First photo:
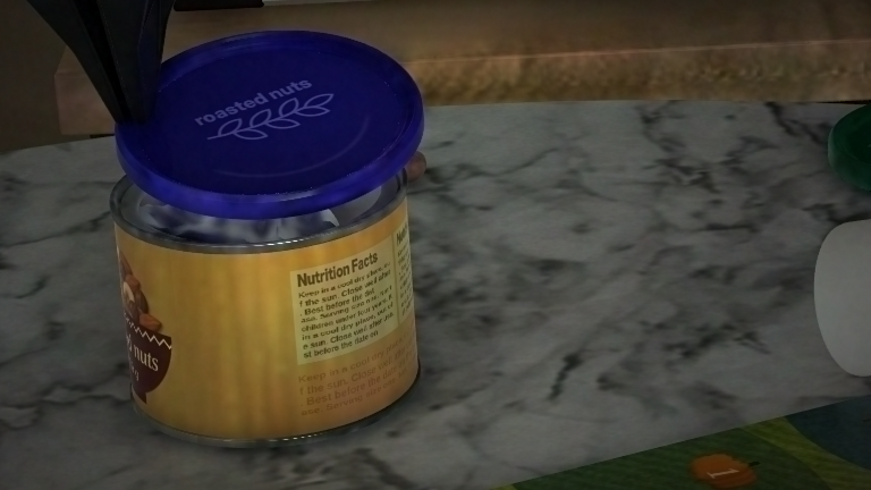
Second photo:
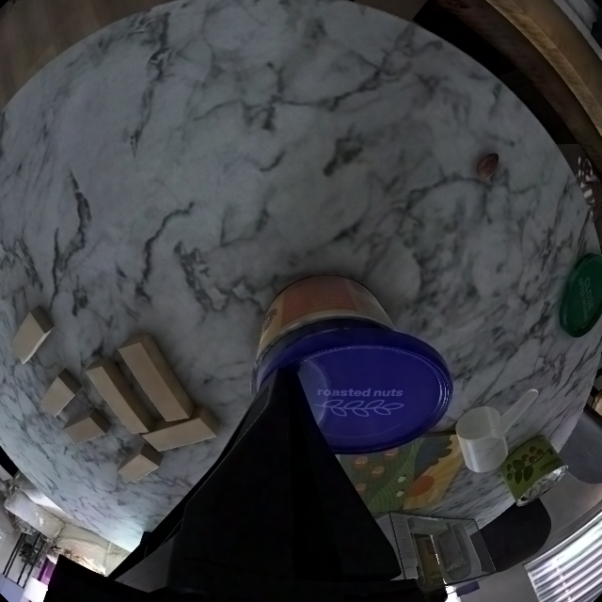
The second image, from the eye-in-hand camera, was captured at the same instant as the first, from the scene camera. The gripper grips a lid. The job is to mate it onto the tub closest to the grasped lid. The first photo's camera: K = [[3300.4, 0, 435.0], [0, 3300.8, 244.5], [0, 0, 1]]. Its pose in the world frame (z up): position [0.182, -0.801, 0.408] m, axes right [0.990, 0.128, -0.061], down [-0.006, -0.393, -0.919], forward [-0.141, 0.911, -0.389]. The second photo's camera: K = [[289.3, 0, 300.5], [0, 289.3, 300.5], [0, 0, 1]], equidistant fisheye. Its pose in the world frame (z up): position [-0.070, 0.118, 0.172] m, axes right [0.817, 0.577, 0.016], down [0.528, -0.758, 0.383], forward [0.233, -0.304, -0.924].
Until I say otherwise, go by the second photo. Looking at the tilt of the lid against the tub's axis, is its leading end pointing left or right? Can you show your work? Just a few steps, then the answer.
Leading end at [356, 400]
10 mm back along its center line: [357, 419]
If it were straight, that would be at [360, 416]
The difference has a component of 3.4 px left
At about 2.33 px/mm, that's 3.4 / 2.33 = 1.5 mm
Its rear end leans asin(1.5 / 10) = 9° that way, so its leading end points right
=> Right

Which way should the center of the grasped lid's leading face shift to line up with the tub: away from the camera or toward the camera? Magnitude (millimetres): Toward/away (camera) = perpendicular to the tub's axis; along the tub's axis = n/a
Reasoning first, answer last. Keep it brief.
The second photo: leading end at [356, 400], tub at [335, 392]
The first photo: leading end at [270, 131], tub at [258, 186]
Let g be the gap along the axis, d the offset away from the second photo's camera, and s the offset to the right in the second photo
s ≈ 8.6 mm
In the second photo it looks 5.6 mm out along the axis: 0.66 g + 0.75 d - 0.03 s = 5.6
In the first photo it looks 15.1 mm out along the axis: 0.93 g - 0.29 d + 0.22 s = 15.1
Solving: g = 13.1 mm, d = -3.7 mm
=> Away, 3.7 mm

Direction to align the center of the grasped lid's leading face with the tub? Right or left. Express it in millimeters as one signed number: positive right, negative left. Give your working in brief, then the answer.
Leading end at [356, 400], tub at [335, 392]
Gap along the axis ≈ 13.0 mm
Pushed straight on, it lands at [351, 383]
Its miss has a component of 17.5 px right
Scale that way ≈ 2.03 px/mm
Offset = 17.5 / 2.03 = 8.6 mm
=> -8.6

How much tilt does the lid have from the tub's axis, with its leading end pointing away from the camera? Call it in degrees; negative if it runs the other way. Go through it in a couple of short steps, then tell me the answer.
Leading end at [356, 400]
10 mm back along its center line: [357, 419]
If it were straight, that would be at [360, 416]
The difference has a component of 2.7 px away from the camera
At about 1.54 px/mm, that's 2.7 / 1.54 = 1.8 mm
Its rear end leans asin(1.8 / 10) = 10° that way, so its leading end points toward the camera
=> -10
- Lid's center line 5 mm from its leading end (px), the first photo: [268, 117]
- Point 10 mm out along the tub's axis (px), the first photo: [255, 153]
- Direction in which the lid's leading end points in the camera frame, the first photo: [0.05, 0.81, 0.59]
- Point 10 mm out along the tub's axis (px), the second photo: [338, 406]
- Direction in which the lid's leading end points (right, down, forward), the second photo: [0.08, -0.56, 0.82]
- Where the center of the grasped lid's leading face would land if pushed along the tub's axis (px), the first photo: [273, 174]

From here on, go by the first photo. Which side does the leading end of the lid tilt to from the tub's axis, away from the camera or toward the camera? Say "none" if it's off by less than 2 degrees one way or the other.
Away

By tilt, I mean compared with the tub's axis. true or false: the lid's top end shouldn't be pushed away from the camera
false
